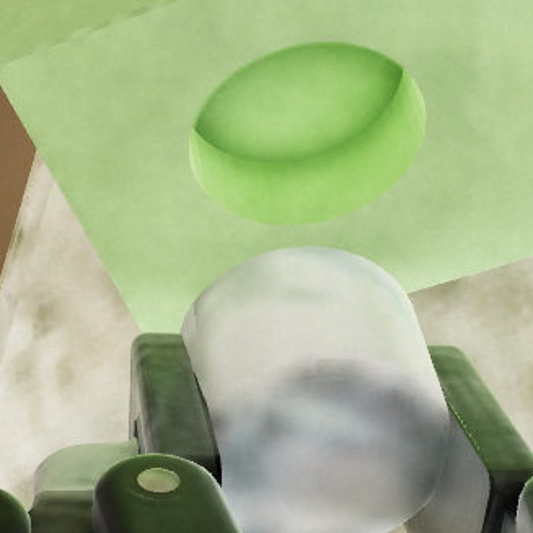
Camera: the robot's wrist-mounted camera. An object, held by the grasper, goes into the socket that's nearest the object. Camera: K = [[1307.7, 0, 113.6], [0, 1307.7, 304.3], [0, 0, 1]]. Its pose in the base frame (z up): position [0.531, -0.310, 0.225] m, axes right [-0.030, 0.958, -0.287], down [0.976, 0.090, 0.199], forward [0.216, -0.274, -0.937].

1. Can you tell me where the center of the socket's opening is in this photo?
(307, 139)
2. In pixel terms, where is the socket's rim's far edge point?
(324, 221)
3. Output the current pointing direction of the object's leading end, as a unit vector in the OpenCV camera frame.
[-0.02, -0.59, 0.81]
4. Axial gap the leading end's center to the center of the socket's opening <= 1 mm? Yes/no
No
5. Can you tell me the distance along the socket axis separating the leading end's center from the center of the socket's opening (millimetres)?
28.1
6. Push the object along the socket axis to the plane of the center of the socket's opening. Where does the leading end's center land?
(265, 197)
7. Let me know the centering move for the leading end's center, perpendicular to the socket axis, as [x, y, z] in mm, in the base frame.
[-8.8, 6.1, 4.1]
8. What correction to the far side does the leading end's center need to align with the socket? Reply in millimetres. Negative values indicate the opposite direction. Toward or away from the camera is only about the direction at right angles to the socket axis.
-8.7
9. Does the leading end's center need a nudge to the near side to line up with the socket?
Yes
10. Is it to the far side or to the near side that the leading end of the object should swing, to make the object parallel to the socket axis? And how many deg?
12 degrees to the near side
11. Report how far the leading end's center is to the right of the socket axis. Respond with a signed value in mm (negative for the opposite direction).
-7.5
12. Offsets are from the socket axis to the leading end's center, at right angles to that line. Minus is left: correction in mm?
7.5 mm
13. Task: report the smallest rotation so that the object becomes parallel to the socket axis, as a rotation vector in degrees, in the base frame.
[-3, 11, -2]
